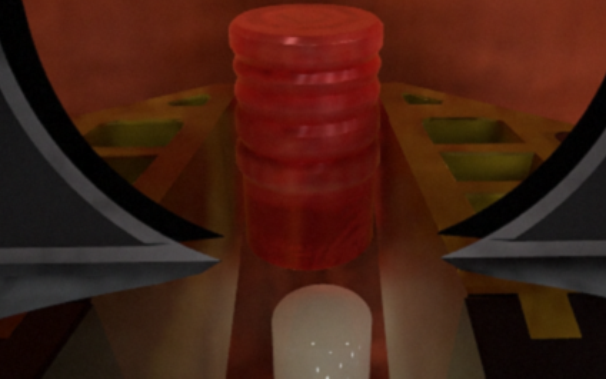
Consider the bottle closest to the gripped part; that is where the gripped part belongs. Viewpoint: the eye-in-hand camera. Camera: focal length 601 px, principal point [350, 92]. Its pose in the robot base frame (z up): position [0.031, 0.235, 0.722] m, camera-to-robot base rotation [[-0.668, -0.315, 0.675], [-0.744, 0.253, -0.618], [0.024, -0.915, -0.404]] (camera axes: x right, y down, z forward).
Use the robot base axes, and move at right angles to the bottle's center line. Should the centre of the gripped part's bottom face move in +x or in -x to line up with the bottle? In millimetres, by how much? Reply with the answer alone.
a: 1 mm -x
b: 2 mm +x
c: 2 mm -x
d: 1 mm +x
d
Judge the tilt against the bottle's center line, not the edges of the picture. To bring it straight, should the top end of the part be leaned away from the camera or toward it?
Lean it 3.8 degrees toward the camera.
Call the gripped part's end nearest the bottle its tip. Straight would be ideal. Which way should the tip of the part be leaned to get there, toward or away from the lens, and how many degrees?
Away from the lens, 3.8°
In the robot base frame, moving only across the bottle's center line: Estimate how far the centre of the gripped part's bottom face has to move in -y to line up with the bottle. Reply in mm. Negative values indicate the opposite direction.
3
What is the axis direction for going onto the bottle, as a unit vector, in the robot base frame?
[0.00, 0.00, -1.00]
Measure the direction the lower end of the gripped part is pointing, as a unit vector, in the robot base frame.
[-0.06, 0.03, -1.00]
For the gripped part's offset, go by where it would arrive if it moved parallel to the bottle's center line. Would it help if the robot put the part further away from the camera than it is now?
Yes
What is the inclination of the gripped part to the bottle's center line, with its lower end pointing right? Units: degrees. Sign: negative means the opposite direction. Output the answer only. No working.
0.7
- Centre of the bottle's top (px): [322, 318]
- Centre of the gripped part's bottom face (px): [310, 234]
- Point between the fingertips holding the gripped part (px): [310, 111]
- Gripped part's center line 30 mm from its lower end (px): [307, 60]
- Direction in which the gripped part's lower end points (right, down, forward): [-0.01, 0.94, 0.34]
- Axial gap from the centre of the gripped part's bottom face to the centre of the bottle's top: 21 mm
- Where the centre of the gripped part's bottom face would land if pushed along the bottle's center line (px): [310, 330]
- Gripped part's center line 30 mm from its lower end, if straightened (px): [309, 65]
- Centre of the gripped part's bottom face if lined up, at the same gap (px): [322, 223]
